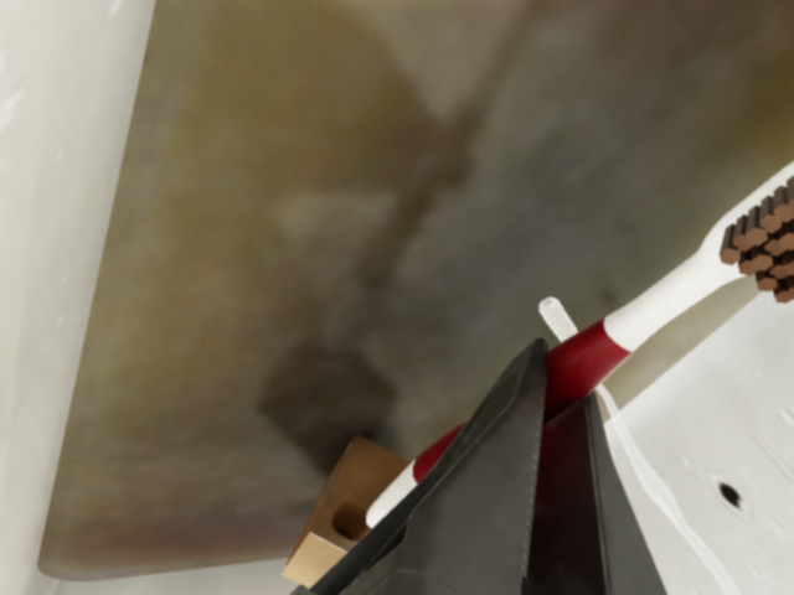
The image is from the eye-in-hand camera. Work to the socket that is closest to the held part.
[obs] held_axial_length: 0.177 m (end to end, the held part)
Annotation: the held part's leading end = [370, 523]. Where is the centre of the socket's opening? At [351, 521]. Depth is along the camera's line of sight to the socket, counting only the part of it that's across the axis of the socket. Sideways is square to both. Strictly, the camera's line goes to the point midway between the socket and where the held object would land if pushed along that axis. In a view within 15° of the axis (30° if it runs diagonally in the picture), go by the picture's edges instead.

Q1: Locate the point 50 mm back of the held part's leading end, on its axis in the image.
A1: [455, 459]

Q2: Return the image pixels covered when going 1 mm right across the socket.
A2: 3.0

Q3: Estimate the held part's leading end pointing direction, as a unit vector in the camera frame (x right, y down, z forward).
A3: [-0.51, 0.58, 0.63]

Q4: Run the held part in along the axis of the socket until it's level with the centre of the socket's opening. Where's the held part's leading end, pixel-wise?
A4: [364, 530]

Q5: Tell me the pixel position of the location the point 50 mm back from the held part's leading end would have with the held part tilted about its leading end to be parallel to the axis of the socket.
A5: [431, 447]

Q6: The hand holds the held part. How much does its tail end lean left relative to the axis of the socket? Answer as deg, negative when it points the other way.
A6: -9

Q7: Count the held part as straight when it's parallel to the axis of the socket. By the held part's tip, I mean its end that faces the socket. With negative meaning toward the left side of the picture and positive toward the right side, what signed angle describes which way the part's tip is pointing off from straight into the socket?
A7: -9°
